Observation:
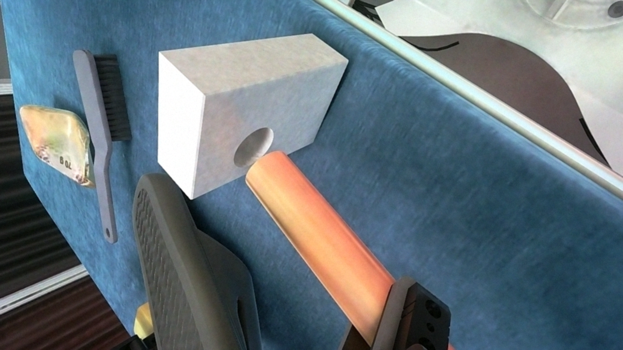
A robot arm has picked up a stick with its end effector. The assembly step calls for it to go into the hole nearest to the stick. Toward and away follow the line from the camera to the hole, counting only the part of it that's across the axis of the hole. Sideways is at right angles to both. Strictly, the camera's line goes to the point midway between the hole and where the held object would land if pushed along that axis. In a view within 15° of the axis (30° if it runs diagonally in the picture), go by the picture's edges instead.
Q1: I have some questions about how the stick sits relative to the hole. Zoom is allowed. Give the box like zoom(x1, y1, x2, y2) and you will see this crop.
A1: zoom(180, 30, 400, 250)
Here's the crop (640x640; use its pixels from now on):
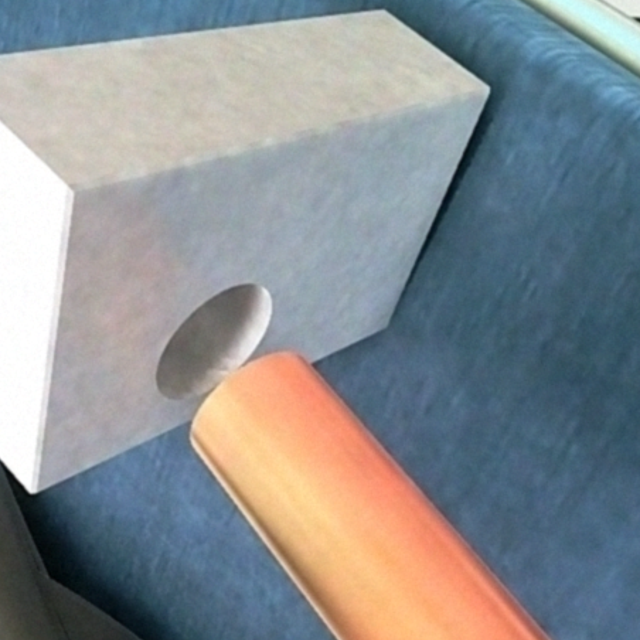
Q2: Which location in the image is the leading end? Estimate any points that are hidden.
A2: (249, 401)
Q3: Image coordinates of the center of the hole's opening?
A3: (216, 343)
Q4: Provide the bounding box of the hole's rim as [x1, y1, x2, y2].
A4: [156, 284, 272, 400]
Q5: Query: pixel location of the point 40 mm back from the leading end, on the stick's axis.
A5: (392, 578)
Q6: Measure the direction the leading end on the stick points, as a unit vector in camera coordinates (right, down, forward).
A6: [-0.61, -0.70, 0.36]
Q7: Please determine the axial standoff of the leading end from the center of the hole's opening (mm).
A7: 11.0 mm
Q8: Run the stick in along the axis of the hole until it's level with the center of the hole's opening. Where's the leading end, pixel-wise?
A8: (208, 361)
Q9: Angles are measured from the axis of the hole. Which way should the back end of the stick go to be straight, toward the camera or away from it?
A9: Away from the camera, by 2°.
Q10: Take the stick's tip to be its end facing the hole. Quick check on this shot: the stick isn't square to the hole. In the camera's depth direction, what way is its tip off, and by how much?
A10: Away from the camera, 2°
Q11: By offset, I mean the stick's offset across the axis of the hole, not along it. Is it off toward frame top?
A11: No
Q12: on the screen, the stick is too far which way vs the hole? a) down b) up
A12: a
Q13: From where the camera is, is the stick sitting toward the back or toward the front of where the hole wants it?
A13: back
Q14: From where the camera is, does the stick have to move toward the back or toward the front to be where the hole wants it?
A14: front
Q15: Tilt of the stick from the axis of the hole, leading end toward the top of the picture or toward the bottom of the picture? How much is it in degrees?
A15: Up, 6°
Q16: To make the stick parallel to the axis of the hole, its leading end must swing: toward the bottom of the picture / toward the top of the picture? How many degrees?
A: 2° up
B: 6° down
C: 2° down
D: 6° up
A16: B
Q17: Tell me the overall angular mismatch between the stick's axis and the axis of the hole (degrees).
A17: 6°
